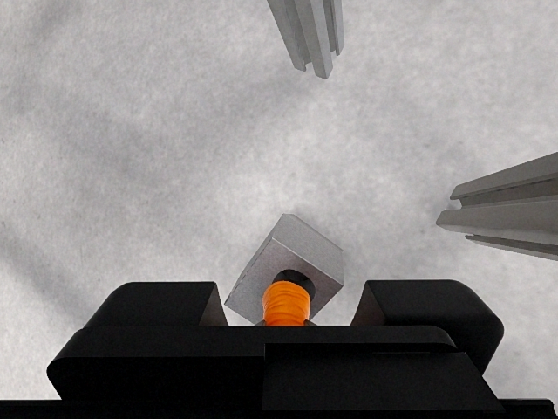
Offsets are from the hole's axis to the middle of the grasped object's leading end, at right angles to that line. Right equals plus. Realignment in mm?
3.2 mm
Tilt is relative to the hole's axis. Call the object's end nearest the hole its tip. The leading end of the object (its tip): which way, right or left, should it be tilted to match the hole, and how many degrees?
Right, 10°
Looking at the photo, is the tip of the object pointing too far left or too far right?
It's pointing too far left.
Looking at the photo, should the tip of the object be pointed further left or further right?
It should be pointed further right.
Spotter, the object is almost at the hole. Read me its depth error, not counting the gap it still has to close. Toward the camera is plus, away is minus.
+3.3 mm
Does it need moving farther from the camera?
Yes.
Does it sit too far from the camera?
No.
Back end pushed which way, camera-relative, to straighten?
Toward the camera.
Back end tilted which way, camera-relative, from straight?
Away from the camera.
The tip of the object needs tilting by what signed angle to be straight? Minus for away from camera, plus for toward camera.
-4°
